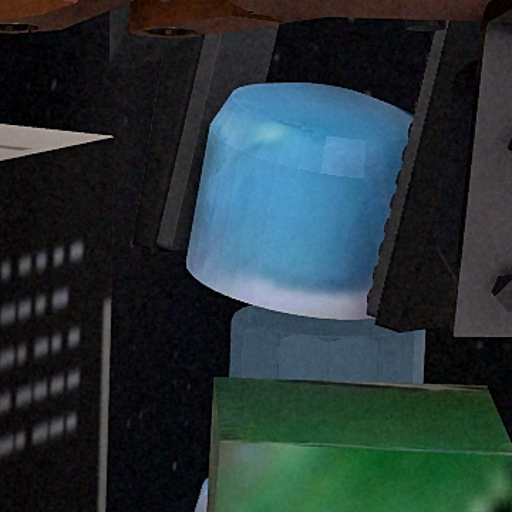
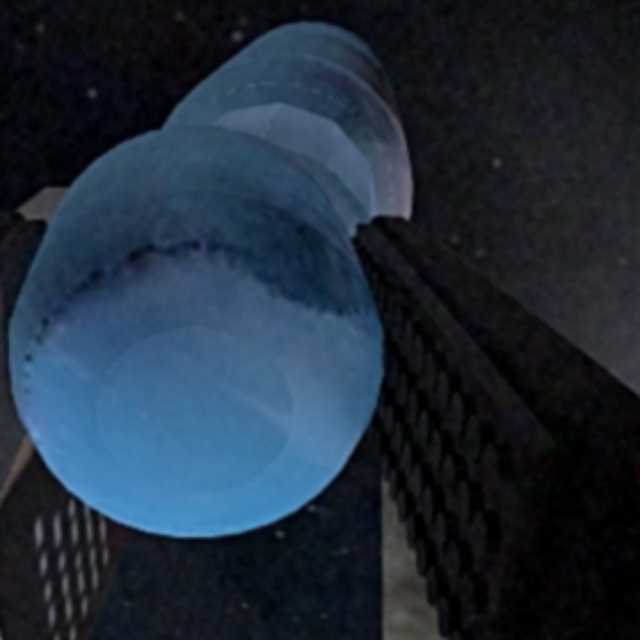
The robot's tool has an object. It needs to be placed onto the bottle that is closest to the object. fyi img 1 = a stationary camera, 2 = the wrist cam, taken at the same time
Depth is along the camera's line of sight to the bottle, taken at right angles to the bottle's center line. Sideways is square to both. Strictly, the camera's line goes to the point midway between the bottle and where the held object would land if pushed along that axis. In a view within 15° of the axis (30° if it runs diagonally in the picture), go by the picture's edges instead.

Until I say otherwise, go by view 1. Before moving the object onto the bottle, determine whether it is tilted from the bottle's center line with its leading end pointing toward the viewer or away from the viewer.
away

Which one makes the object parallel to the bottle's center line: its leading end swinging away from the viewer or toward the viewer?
toward

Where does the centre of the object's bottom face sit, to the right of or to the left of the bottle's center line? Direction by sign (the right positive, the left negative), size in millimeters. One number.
-5.6

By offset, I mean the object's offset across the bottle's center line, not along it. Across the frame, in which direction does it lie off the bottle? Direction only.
left

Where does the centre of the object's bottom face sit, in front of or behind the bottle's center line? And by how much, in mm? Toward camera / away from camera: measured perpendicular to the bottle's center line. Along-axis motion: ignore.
2.9 mm behind

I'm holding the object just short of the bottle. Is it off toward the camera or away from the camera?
It's off away from the camera.

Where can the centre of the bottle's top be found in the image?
(328, 318)

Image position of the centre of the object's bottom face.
(297, 280)

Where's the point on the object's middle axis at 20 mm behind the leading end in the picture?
(317, 168)

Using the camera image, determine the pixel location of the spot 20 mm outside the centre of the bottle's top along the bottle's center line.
(333, 202)

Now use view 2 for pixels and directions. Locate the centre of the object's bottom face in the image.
(197, 276)

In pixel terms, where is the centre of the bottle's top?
(253, 264)

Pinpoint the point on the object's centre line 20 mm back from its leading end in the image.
(195, 352)

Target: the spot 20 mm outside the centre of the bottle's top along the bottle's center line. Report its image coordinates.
(231, 326)

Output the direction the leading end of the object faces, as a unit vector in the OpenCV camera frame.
[-0.01, -0.49, 0.87]

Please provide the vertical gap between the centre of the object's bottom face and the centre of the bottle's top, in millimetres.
5.8

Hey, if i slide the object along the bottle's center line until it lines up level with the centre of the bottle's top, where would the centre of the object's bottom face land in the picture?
(205, 261)

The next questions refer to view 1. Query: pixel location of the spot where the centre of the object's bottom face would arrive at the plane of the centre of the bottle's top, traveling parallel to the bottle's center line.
(296, 313)

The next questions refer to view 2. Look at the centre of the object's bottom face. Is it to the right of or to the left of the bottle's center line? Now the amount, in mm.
5.9 mm left

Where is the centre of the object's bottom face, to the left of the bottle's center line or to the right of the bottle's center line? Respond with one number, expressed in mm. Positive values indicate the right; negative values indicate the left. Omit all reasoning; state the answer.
-5.9
